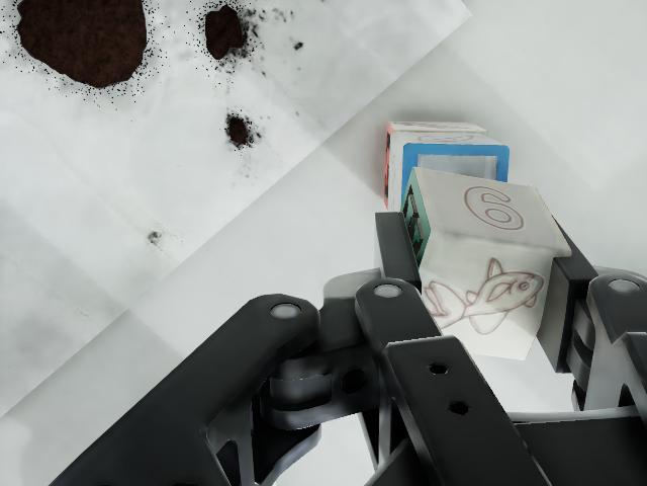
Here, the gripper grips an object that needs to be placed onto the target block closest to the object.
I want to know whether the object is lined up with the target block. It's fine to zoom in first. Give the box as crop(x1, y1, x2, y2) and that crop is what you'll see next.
crop(300, 50, 580, 330)
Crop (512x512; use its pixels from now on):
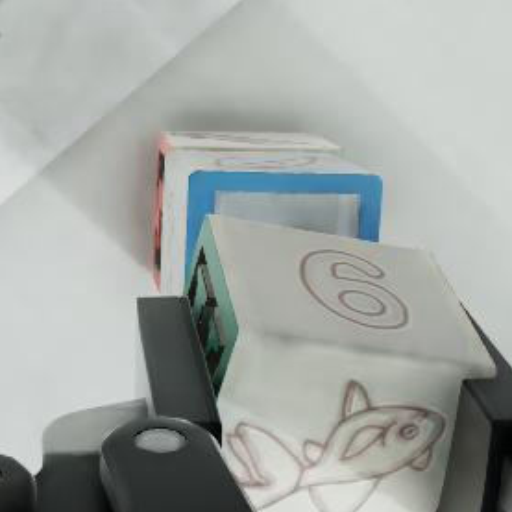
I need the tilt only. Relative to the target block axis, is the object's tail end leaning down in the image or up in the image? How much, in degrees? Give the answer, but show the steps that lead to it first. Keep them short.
Leading end at [285, 326]
20 mm back along its center line: [314, 410]
If it were straight, that would be at [318, 367]
The difference has a component of 46.0 px down in the image
At about 7.94 px/mm, that's 46.0 / 7.94 = 5.8 mm
Its tail end leans asin(5.8 / 20) = 17° that way, so its leading end points up in the image
=> 17° down
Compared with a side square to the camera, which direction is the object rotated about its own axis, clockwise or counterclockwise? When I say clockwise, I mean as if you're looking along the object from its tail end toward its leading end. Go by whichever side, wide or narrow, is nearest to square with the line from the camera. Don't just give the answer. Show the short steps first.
Across its leading end, its midline runs from [177, 309] to [391, 343]
Square to the camera, that would run from [180, 361] to [394, 290]
So it's rolled about 32° clockwise
=> Clockwise
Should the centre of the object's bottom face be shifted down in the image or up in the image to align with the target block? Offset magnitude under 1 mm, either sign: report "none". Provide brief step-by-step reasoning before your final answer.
Leading end at [285, 326], target block at [280, 267]
Gap along the axis ≈ 26.5 mm
Pushed straight on, it lands at [252, 284]
Its miss has a component of 17.3 px down in the image
Scale that way ≈ 6.36 px/mm
Offset = 17.3 / 6.36 = 2.7 mm
=> Up
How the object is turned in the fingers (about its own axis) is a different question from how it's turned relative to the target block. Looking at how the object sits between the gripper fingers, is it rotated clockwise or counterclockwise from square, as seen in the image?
Clockwise
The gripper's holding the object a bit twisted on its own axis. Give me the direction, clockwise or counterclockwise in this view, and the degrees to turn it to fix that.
Counterclockwise, 12°
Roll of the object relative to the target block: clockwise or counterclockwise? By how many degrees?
9° clockwise
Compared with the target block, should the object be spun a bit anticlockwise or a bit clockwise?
anticlockwise
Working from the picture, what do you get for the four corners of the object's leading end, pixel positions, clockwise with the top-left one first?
[205, 210], [428, 247], [357, 430], [152, 400]
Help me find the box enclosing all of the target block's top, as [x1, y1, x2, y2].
[179, 170, 386, 360]
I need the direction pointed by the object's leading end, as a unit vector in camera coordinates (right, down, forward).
[-0.02, -0.53, 0.85]
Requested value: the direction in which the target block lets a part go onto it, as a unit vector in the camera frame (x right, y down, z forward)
[-0.01, -0.26, 0.96]
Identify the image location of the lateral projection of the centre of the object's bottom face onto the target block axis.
[318, 306]
